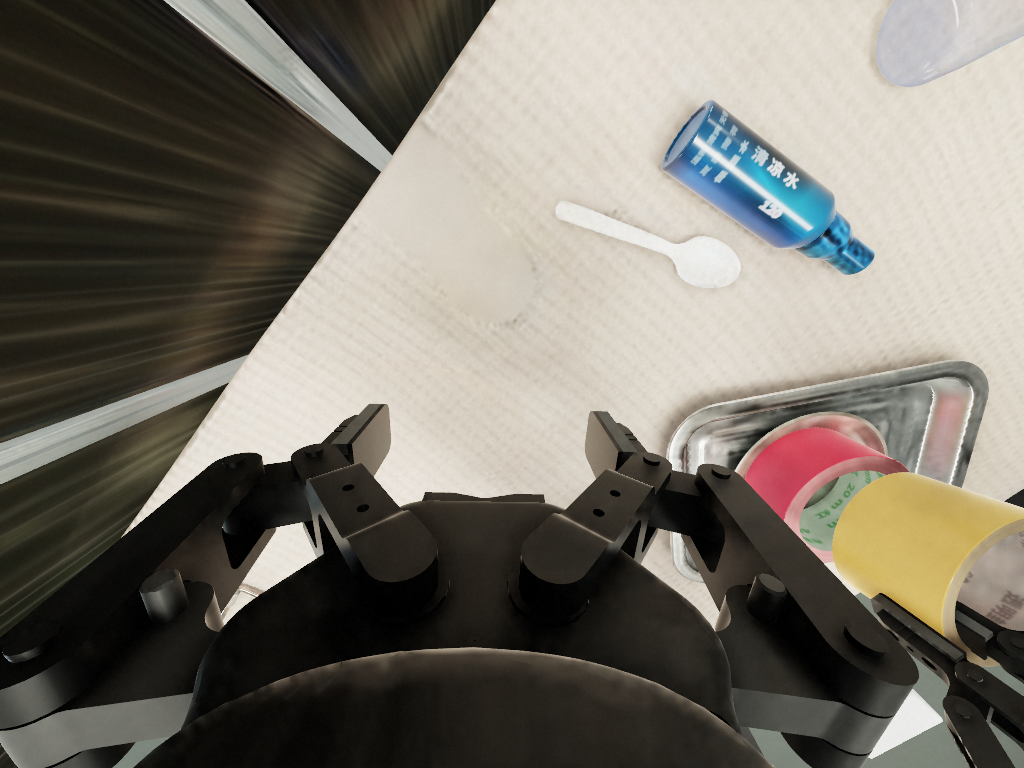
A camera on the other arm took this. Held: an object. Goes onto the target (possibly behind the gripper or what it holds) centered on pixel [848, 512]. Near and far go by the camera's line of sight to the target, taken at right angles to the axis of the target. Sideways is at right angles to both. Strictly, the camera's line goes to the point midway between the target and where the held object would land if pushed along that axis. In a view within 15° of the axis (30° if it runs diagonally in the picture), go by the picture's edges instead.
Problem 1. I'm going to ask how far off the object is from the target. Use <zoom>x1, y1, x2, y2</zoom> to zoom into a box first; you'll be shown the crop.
<zoom>634, 370, 1024, 760</zoom>
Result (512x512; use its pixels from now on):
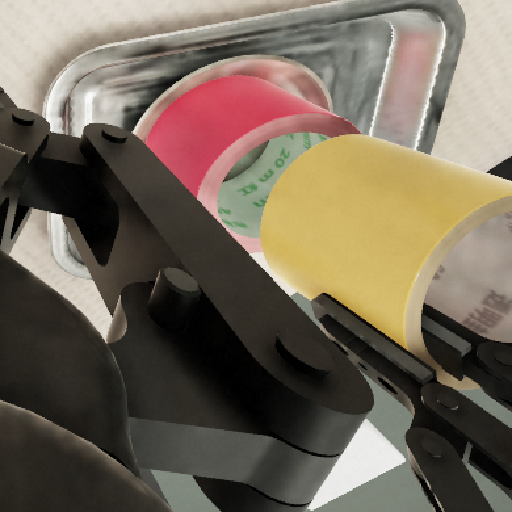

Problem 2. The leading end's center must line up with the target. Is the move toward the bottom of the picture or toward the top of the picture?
down

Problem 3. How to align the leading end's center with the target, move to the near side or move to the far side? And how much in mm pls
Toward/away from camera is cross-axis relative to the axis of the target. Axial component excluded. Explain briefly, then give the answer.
Leading end at (335, 214), target at (282, 187)
Gap along the axis ≈ 25.7 mm
Pushed straight on, it lands at (288, 182)
Its miss has a component of 0.2 px to the far side
Scale that way ≈ 1.29 px/mm
Offset = 0.2 / 1.29 = 0.2 mm
Answer: near side, 0.2 mm

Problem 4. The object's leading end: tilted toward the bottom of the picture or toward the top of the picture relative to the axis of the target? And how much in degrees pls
down, 11°

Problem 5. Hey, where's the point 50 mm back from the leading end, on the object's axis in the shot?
(476, 283)

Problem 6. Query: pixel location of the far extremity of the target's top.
(334, 223)

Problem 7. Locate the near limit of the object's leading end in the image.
(279, 176)

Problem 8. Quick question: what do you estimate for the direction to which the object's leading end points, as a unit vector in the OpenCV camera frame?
[-0.12, -0.15, 0.98]

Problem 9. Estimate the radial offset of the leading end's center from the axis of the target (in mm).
4.5 mm
